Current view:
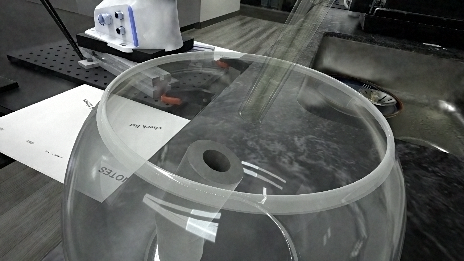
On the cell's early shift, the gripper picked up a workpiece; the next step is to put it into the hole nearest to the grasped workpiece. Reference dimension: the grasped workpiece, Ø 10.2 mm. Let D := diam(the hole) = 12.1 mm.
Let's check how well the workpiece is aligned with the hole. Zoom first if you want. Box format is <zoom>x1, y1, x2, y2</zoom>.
<zoom>190, 20, 350, 180</zoom>
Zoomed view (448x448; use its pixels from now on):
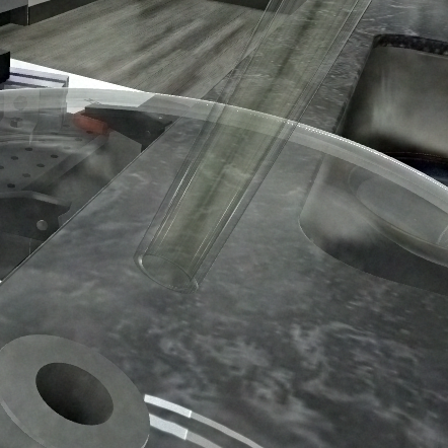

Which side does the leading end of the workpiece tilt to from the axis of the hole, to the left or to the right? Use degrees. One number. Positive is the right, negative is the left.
2

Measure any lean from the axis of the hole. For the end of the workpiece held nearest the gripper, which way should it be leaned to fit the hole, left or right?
right

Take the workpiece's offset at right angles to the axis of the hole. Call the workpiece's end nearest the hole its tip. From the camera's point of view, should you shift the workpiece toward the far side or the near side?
The near side

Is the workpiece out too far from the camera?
Yes

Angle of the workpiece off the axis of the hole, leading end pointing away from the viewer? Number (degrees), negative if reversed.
-2

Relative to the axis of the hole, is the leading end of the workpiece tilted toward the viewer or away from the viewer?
Toward
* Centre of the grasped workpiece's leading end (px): (165, 272)
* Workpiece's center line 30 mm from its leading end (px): (279, 72)
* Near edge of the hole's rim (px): (60, 415)
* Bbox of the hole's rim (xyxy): [35, 362, 113, 425]

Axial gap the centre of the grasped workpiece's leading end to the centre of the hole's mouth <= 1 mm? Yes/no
No
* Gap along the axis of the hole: 19.0 mm
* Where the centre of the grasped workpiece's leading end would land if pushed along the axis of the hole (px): (104, 368)
